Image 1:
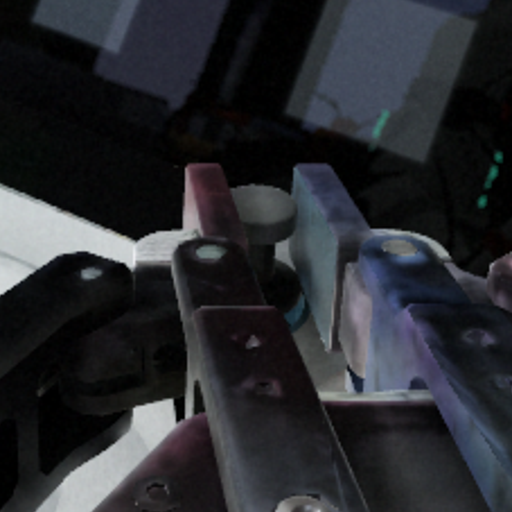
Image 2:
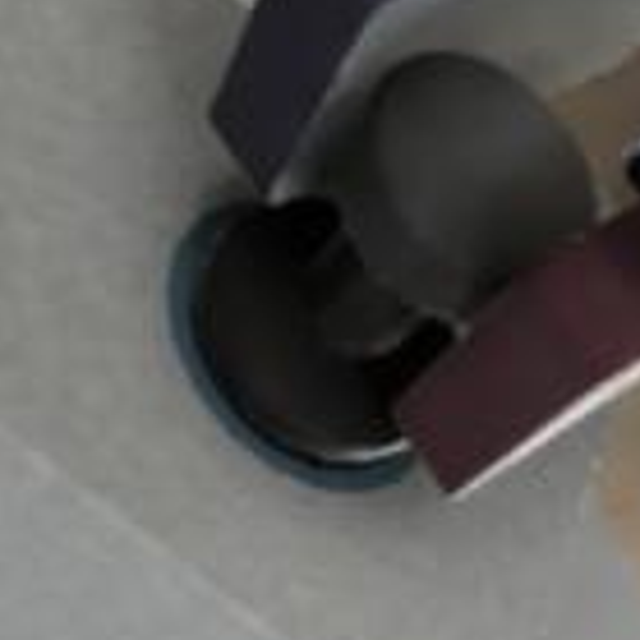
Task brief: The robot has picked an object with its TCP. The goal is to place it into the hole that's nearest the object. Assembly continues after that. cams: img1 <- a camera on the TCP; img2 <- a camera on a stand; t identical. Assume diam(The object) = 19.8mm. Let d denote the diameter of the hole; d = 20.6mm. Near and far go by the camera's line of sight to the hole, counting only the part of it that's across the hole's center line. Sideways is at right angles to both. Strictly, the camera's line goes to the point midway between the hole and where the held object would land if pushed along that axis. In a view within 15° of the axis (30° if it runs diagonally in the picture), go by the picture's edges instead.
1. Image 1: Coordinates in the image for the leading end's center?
(254, 291)
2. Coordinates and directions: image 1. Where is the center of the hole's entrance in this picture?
(254, 298)
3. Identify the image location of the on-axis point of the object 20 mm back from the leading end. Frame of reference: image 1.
(257, 211)
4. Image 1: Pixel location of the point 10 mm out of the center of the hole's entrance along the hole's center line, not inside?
(256, 264)
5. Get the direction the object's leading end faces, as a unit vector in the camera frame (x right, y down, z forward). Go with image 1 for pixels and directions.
[0.03, 0.90, 0.44]
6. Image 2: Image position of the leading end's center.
(321, 336)
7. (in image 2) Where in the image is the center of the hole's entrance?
(313, 341)
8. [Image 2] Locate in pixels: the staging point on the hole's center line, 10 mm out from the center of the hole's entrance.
(395, 273)
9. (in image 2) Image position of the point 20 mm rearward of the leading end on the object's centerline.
(474, 184)
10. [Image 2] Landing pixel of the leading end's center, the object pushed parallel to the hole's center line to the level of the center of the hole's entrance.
(310, 345)
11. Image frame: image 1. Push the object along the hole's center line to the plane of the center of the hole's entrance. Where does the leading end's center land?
(253, 296)
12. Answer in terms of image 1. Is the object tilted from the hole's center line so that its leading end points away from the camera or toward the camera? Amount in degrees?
toward, 8.5°
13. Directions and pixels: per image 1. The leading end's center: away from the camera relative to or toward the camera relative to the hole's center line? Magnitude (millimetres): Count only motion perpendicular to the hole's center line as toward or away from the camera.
away, 0.4 mm
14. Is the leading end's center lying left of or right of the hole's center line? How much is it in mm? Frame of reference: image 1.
left, 0.3 mm
